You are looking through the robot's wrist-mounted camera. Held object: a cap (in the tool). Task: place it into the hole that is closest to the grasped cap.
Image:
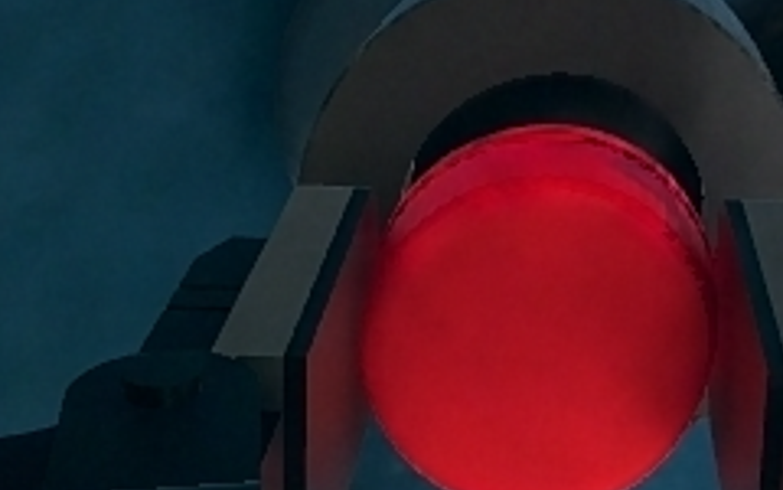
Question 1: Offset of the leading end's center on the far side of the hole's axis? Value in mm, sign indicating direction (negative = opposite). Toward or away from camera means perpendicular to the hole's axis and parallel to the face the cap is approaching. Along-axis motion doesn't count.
0.3
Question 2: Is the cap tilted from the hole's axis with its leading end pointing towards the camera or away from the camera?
Towards
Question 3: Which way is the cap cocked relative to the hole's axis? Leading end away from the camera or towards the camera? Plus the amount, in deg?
Towards, 2.1 deg
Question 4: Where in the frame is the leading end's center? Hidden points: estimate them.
(545, 286)
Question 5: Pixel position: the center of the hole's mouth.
(554, 221)
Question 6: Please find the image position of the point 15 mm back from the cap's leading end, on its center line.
(544, 348)
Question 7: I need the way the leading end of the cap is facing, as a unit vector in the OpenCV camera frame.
[-0.06, -0.16, 0.98]
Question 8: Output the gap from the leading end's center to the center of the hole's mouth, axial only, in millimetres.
21.3 mm
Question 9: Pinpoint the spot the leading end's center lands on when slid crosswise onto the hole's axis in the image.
(547, 284)
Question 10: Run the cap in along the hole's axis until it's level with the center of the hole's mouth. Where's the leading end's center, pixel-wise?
(553, 224)
